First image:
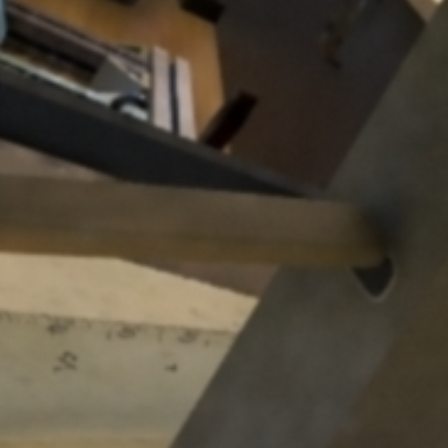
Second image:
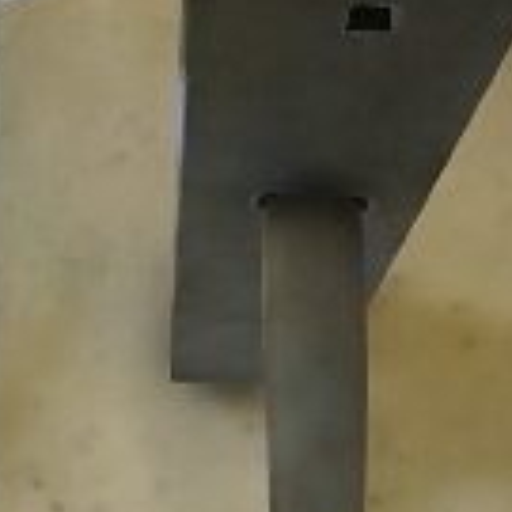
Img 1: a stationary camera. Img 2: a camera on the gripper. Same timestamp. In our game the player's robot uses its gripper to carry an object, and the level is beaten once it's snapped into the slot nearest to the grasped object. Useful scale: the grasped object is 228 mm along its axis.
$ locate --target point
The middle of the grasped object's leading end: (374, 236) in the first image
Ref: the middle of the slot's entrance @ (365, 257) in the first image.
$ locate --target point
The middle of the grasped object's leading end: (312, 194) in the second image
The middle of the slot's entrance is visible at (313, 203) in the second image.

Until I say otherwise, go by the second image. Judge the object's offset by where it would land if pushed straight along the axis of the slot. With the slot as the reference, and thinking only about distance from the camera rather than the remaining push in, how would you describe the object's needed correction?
Further from the camera
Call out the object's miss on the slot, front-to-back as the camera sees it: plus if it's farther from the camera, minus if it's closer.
-4.0 mm
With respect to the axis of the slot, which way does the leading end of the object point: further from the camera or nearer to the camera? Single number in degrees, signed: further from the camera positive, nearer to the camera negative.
-9
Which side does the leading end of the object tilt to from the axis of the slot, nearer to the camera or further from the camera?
nearer
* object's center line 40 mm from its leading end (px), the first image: (120, 219)
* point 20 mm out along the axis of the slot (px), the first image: (260, 233)
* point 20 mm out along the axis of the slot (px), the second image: (316, 332)
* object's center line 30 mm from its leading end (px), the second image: (315, 401)
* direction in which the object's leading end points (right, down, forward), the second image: [0.00, -1.00, -0.01]
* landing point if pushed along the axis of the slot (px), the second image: (312, 192)
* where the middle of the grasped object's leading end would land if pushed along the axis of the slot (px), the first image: (375, 236)
